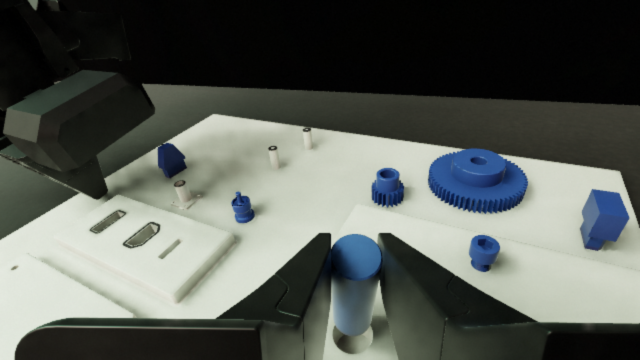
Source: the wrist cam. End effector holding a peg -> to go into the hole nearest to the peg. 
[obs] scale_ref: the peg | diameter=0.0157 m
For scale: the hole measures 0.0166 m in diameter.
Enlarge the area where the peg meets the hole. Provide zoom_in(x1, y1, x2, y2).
zoom_in(240, 120, 480, 360)
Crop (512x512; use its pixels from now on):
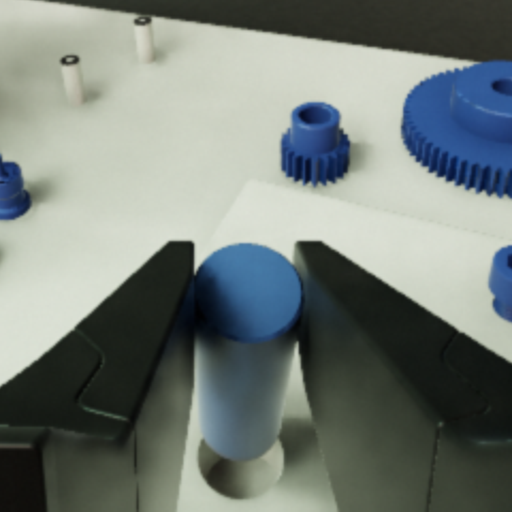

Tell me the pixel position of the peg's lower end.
(239, 418)

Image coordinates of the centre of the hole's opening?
(240, 455)

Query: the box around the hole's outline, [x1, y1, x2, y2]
[198, 417, 283, 498]

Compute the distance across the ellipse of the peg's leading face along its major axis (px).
85 px

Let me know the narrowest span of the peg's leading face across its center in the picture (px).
81 px

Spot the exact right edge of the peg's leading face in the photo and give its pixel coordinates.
(280, 417)

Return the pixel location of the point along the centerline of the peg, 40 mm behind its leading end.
(245, 319)

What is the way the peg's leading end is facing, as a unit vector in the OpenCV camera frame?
[0.05, 0.68, 0.73]

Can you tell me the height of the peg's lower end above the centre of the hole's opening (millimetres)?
10 mm

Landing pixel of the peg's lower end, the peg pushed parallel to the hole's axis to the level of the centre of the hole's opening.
(241, 448)

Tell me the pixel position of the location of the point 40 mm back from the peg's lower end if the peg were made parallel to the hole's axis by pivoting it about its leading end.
(228, 273)

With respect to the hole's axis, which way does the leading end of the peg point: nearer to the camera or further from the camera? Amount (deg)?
Further, 12°

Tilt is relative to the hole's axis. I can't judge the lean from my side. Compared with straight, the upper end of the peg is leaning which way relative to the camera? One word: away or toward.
toward

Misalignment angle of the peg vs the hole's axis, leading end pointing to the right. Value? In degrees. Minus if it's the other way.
-3

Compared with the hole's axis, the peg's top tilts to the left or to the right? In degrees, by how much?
Right, 3°

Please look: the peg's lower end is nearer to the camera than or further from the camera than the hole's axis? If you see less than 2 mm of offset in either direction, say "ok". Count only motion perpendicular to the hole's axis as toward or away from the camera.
ok
